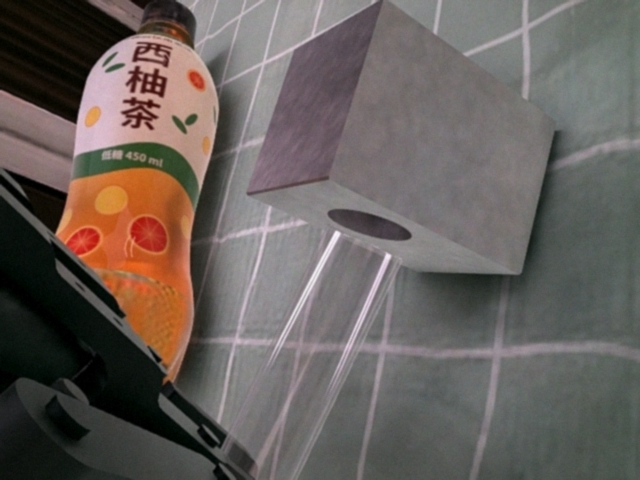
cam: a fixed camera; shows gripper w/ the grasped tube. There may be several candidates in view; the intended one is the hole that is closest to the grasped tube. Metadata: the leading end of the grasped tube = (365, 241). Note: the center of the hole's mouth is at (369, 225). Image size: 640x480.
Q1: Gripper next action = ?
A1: Tilt the grasped tube's rear end 9° right and 14° towards the camera, pivoting on its leading end. Move the grasped tube 1 mm towards the camera. Then guide it straight in.
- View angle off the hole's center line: 76°
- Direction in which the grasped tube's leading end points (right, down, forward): [0.43, -0.90, -0.05]
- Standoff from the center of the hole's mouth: 4 mm
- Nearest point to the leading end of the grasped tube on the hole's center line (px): (364, 240)
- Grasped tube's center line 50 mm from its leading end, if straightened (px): (304, 452)
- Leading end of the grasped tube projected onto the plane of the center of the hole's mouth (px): (369, 226)
